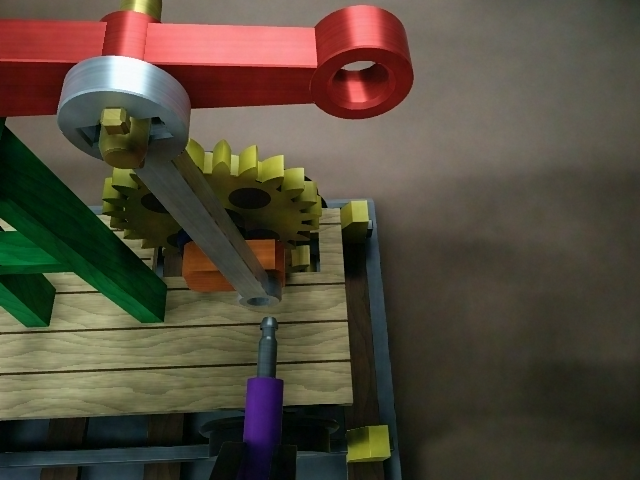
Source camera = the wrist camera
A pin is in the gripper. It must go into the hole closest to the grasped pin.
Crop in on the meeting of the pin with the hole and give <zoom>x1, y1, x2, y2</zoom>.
<zoom>170, 260, 350, 440</zoom>
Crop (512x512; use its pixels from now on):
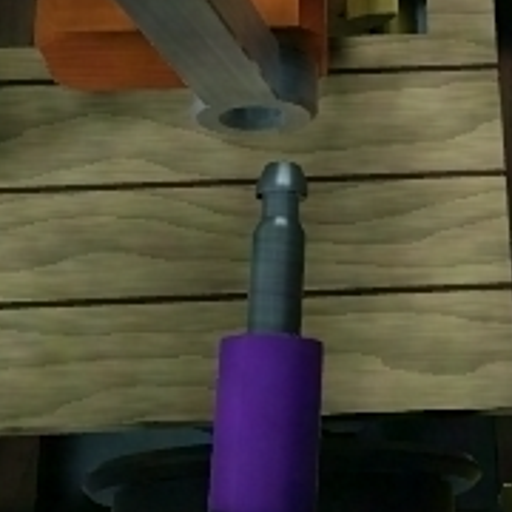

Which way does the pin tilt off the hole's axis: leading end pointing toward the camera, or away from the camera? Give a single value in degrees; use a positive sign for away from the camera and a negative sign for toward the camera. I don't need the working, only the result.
-2

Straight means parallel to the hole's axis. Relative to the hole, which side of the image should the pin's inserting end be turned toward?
Left

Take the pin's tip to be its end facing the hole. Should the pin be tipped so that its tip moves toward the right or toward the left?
Its tip should move toward the left.
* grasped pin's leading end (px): (283, 165)
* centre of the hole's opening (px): (253, 118)
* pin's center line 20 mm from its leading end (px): (272, 344)
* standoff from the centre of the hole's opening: 6.4 mm
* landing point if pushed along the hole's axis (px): (283, 113)
